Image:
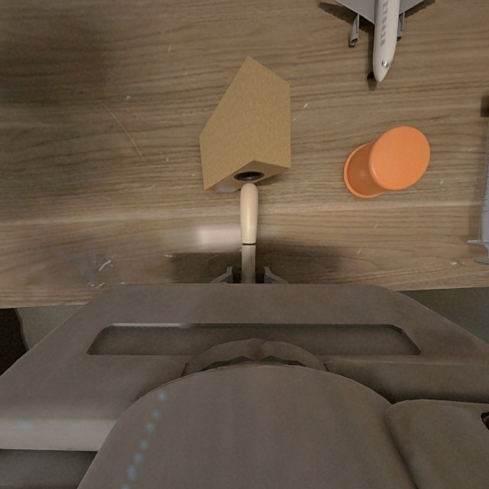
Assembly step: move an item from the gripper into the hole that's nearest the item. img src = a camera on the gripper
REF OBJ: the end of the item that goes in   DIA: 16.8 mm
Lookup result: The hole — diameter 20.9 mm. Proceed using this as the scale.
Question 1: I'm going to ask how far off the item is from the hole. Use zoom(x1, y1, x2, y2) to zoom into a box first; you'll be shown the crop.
zoom(190, 140, 300, 250)
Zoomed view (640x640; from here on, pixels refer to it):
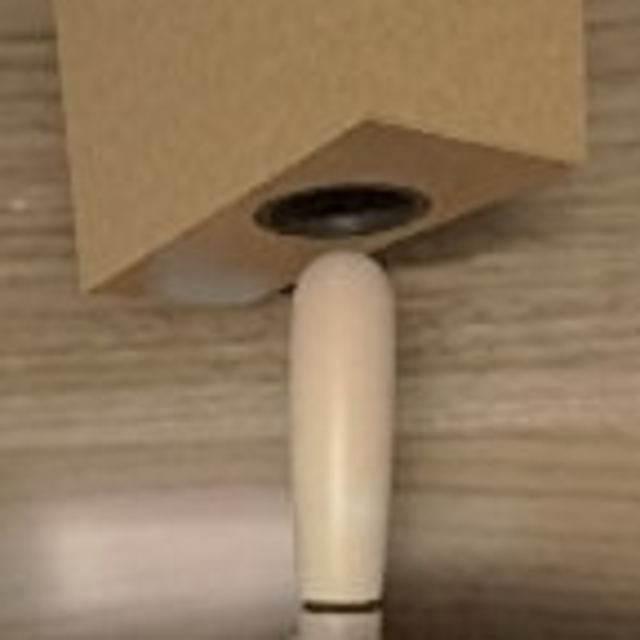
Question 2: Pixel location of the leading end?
(343, 251)
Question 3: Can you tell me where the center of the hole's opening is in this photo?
(342, 213)
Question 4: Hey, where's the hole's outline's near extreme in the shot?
(340, 189)
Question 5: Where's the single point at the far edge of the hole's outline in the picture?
(343, 234)
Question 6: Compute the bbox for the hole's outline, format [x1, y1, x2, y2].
[267, 188, 417, 234]
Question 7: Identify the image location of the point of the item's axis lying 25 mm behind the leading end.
(341, 415)
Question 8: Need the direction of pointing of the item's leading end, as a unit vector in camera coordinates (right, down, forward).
[0.01, -0.99, -0.17]
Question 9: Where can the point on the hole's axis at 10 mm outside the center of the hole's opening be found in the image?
(346, 287)
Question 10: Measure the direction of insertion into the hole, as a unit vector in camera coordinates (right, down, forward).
[-0.06, -0.99, -0.15]
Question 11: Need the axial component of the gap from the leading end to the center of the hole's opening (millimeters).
1.6
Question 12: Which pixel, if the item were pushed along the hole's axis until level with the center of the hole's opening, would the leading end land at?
(343, 240)
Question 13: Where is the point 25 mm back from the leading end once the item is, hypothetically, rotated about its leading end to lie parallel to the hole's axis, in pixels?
(352, 414)
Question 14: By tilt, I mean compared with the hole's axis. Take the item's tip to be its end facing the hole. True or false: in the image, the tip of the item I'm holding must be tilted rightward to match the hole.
False
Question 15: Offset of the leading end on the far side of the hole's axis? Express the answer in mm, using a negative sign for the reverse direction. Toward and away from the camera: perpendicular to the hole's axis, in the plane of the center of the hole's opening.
14.3
